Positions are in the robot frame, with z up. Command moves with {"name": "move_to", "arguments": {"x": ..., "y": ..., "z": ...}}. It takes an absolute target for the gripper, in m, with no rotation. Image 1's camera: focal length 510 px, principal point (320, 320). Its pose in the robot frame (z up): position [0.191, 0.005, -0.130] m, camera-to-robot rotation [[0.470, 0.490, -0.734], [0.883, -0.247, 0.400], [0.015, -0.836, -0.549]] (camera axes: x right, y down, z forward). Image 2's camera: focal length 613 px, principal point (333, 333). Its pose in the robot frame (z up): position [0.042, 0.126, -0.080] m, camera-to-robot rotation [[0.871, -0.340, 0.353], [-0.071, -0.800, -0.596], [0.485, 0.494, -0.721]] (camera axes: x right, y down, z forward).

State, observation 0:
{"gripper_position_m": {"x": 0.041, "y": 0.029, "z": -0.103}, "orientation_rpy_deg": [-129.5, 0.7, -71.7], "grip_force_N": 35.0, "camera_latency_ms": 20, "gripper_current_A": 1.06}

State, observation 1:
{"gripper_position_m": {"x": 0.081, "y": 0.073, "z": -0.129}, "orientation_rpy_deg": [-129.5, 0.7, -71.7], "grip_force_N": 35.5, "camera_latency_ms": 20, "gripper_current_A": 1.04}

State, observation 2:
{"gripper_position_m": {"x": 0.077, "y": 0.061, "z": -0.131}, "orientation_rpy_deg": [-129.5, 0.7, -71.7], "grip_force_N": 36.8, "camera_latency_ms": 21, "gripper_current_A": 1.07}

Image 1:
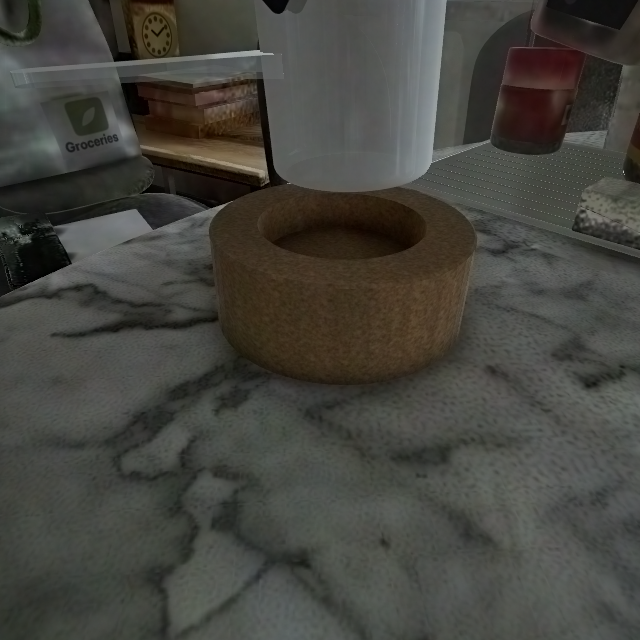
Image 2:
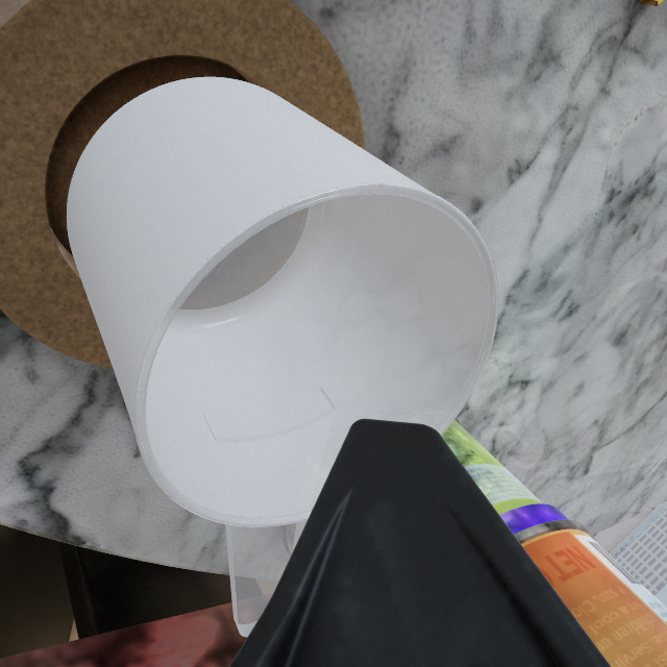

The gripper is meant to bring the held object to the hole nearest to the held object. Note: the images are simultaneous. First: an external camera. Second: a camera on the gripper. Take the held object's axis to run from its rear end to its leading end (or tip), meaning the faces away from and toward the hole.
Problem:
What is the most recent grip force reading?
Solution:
36.8 N
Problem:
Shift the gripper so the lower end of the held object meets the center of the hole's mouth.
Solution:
{"name": "move_to", "arguments": {"x": 0.078, "y": 0.058, "z": -0.146}}
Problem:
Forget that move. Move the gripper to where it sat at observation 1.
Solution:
{"name": "move_to", "arguments": {"x": 0.081, "y": 0.073, "z": -0.129}}
